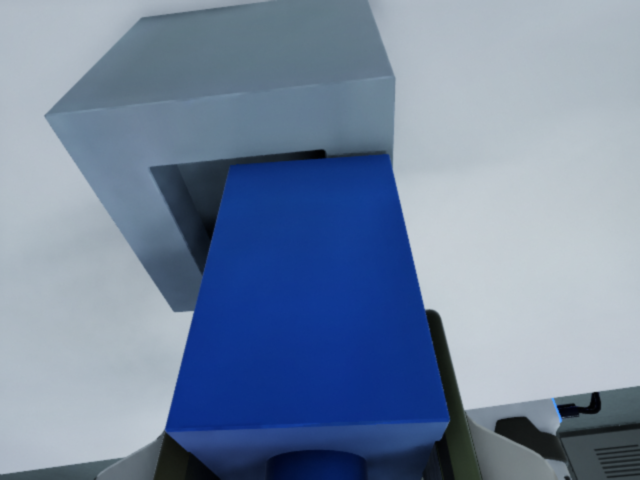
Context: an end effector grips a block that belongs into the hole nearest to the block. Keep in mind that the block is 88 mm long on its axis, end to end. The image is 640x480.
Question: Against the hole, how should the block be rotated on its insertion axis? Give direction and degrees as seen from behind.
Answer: Anticlockwise 2°
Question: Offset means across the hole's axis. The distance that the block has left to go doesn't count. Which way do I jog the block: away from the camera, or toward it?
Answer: away
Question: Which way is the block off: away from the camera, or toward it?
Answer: toward
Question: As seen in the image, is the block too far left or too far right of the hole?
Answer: Too far right
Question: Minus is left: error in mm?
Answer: 19.0 mm
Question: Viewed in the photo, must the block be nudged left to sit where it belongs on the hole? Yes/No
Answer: Yes
